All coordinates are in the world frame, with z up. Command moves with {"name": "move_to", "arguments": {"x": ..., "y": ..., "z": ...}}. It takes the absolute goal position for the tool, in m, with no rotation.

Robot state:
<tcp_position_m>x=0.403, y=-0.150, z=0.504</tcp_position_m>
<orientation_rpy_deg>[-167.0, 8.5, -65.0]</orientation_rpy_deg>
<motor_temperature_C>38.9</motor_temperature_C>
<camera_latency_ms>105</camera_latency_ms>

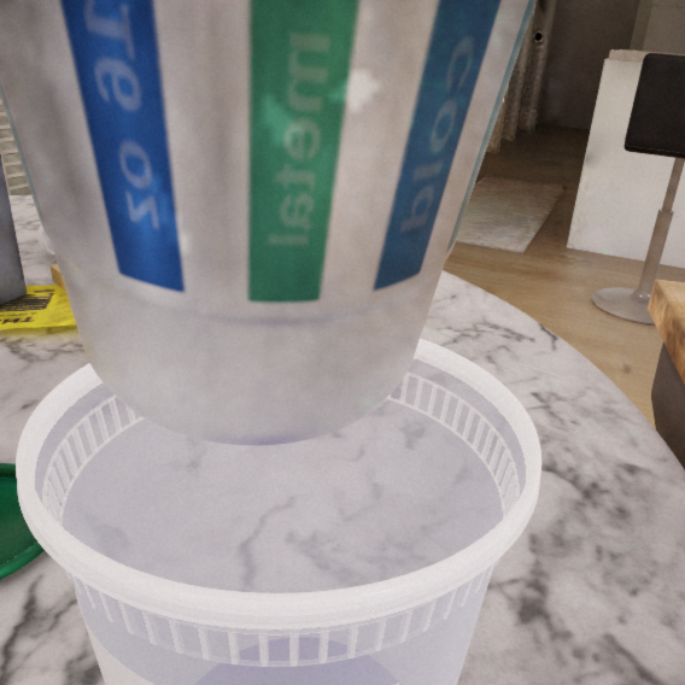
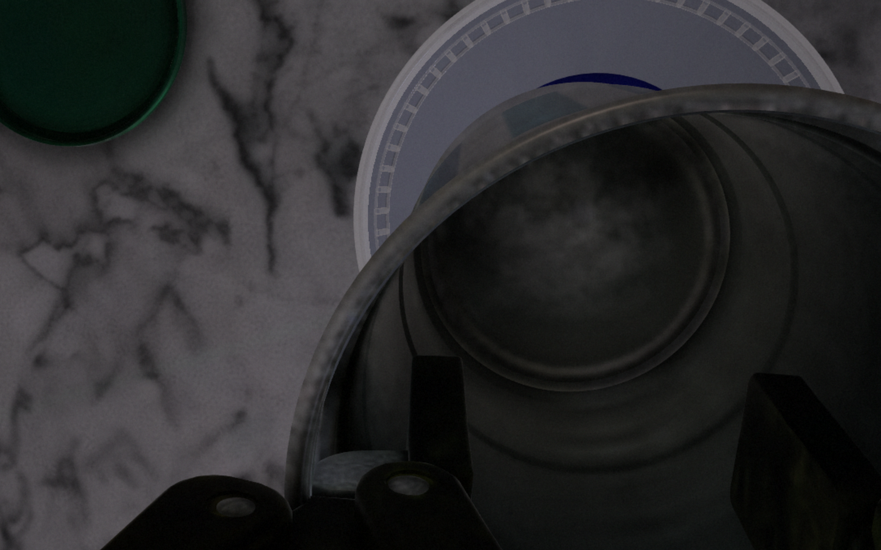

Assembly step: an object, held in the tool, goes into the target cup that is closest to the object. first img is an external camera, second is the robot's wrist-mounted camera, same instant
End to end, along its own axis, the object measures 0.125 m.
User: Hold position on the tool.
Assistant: {"name": "move_to", "arguments": {"x": 0.403, "y": -0.150, "z": 0.504}}
